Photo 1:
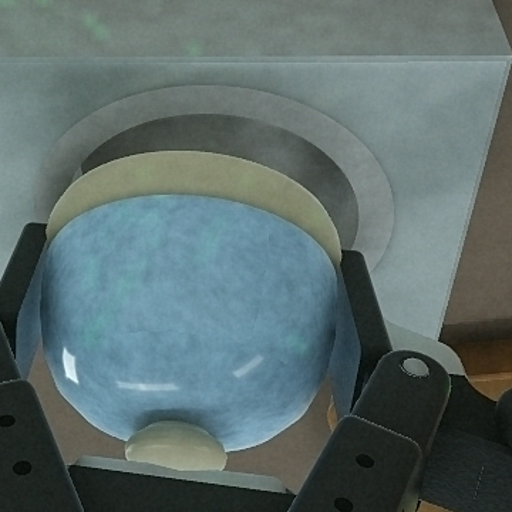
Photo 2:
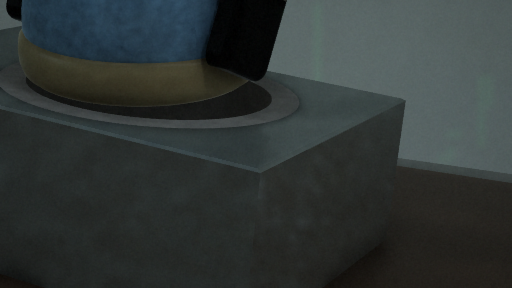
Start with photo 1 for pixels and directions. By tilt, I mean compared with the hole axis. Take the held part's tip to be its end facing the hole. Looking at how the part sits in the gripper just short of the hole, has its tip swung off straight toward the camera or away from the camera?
Its tip has swung 7.1° toward the camera.

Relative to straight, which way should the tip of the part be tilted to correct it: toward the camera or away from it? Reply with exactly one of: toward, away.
away

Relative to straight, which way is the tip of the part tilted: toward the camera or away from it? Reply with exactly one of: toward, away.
toward

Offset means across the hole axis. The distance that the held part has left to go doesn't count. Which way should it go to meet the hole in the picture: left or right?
Right

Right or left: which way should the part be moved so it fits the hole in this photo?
right

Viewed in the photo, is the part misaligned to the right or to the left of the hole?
Left
